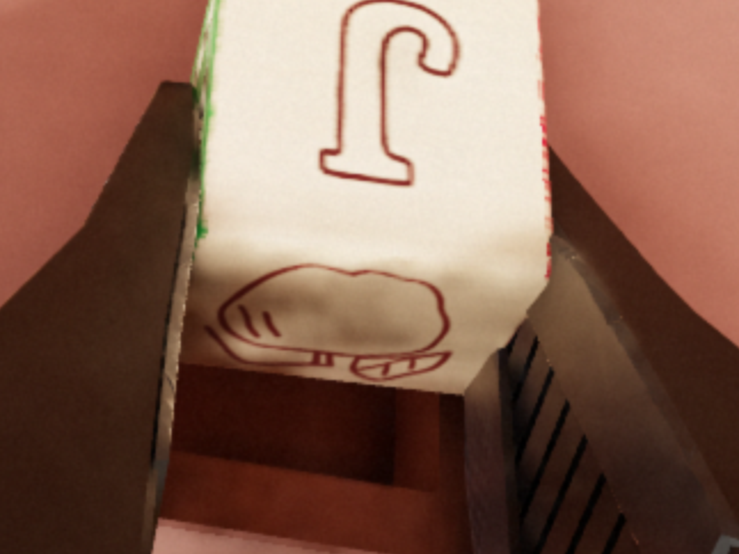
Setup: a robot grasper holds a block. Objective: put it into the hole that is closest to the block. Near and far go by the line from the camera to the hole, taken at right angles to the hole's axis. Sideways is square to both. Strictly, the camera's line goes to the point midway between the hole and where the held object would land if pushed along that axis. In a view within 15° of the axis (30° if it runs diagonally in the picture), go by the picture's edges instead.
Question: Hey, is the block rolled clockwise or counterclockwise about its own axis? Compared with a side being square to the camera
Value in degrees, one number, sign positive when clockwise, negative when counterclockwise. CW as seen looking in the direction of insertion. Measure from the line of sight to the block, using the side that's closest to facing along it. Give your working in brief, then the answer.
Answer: Across its leading end, its midline runs from [174, 219] to [467, 254]
Square to the camera, that would run from [187, 174] to [460, 301]
So it's rolled about 19° counterclockwise
=> -19
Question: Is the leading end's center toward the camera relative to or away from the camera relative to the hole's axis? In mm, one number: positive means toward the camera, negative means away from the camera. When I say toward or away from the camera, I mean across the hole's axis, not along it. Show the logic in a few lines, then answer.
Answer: Leading end at [322, 237], hole at [288, 313]
Gap along the axis ≈ 3.8 mm
Pushed straight in, it lands at [314, 254]
Its miss has a component of 63.5 px away from the camera
Scale that way ≈ 8.95 px/mm
Offset = 63.5 / 8.95 = 7.1 mm
=> -7.1
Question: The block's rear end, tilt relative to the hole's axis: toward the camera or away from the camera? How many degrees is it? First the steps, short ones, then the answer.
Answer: Leading end at [322, 237]
20 mm back along its center line: [360, 146]
If it were straight, that would be at [369, 134]
The difference has a component of 13.9 px toward the camera
At about 9.1 px/mm, that's 13.9 / 9.1 = 1.5 mm
Its rear end leans asin(1.5 / 20) = 4° that way, so its leading end points away from the camera
=> toward, 4°
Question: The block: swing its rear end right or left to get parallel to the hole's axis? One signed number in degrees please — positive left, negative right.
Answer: -1
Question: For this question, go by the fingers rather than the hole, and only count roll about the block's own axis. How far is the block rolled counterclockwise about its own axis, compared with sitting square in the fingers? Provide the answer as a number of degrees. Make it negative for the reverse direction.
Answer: 1
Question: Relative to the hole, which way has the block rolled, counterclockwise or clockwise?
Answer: counterclockwise
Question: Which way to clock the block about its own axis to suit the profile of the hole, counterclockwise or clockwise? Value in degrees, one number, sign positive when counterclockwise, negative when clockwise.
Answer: -2
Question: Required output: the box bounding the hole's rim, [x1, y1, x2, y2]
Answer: [114, 152, 440, 493]
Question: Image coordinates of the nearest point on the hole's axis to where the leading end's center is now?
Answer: [296, 295]
